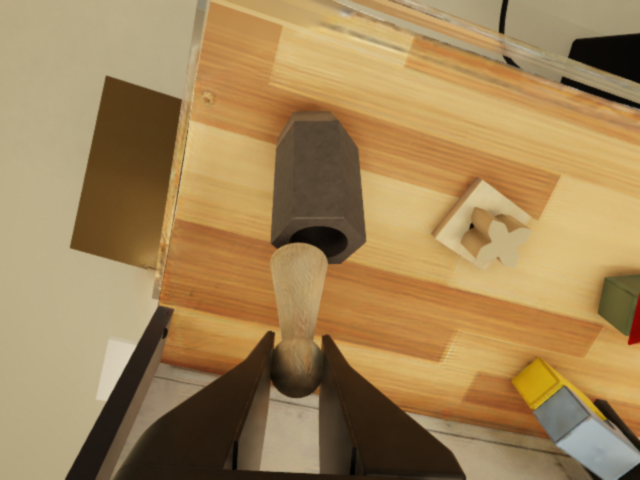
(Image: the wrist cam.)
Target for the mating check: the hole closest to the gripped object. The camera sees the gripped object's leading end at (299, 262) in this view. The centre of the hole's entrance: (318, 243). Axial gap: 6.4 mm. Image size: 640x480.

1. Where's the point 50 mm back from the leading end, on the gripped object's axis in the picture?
(297, 364)

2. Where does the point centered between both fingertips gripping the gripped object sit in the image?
(299, 348)

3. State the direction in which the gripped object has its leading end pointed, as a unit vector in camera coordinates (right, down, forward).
[-0.02, -0.67, 0.74]

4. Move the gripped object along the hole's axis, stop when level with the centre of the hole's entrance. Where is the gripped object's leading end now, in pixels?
(299, 250)

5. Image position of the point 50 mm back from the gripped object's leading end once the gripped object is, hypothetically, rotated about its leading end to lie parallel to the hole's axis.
(297, 379)

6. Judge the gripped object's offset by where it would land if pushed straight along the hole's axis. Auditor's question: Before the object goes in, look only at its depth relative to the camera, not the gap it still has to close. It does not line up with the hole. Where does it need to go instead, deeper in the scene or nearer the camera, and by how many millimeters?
Nearer the camera, 5.6 mm

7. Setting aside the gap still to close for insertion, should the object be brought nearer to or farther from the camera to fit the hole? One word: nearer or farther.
nearer

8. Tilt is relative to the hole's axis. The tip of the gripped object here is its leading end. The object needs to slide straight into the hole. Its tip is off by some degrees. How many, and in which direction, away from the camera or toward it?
14.1 degrees, away from the camera.

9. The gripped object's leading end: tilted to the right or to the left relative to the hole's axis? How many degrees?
left, 0.2°

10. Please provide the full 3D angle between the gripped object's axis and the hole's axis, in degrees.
14.1°
